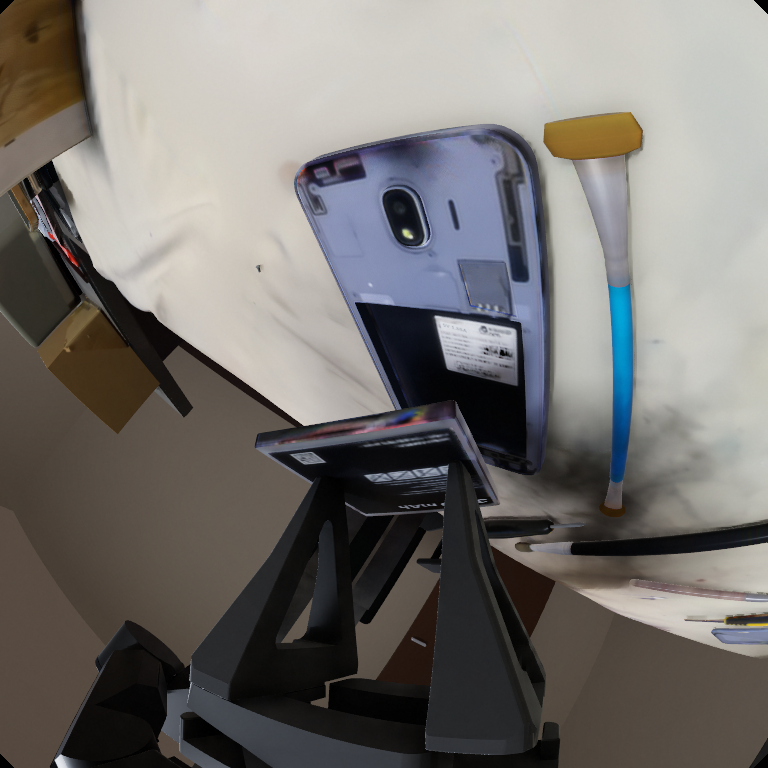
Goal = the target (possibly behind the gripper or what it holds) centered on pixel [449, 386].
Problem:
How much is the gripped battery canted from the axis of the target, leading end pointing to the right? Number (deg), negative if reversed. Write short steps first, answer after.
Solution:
Leading end at (396, 471)
10 mm back along its center line: (395, 498)
If it were straight, that would be at (382, 494)
The difference has a component of 13.2 px to the right
At about 2.9 px/mm, that's 13.2 / 2.9 = 4.6 mm
Its tail end leans asin(4.6 / 10) = 27° that way, so its leading end points to the left
Answer: -27

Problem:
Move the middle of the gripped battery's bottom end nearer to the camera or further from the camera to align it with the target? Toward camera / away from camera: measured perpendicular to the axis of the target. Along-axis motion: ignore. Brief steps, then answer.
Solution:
Leading end at (396, 471), target at (449, 386)
Gap along the axis ≈ 43.1 mm
Pushed straight in, it lands at (449, 383)
Its miss has a component of 2.5 px nearer to the camera
Scale that way ≈ 1.35 px/mm
Offset = 2.5 / 1.35 = 1.9 mm
Answer: Further

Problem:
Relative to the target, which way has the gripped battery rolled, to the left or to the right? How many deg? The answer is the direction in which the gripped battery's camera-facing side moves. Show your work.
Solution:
Across its leading end, its midline runs from (322, 478) to (484, 459)
Matched to the target, that would run from (319, 476) to (485, 462)
So it's rolled about 4° to the left
Answer: Left, 4°

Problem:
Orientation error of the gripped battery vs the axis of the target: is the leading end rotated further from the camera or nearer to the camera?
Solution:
Further

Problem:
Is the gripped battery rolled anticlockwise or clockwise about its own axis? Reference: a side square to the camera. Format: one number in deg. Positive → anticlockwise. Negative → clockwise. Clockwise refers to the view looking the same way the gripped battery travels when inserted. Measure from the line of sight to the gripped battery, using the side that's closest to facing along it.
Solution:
+23

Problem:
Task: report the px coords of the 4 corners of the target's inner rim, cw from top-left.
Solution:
(353, 301), (522, 321), (526, 458), (407, 422)

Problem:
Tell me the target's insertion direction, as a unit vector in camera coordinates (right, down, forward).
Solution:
[0.51, -0.72, 0.47]

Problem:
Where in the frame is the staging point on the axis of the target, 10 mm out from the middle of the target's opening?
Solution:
(438, 404)

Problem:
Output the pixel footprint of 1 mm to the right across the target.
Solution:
2.4

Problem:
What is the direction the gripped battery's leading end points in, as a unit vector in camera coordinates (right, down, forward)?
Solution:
[0.06, -0.82, 0.57]

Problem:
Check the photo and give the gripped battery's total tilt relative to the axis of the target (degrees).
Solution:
28°
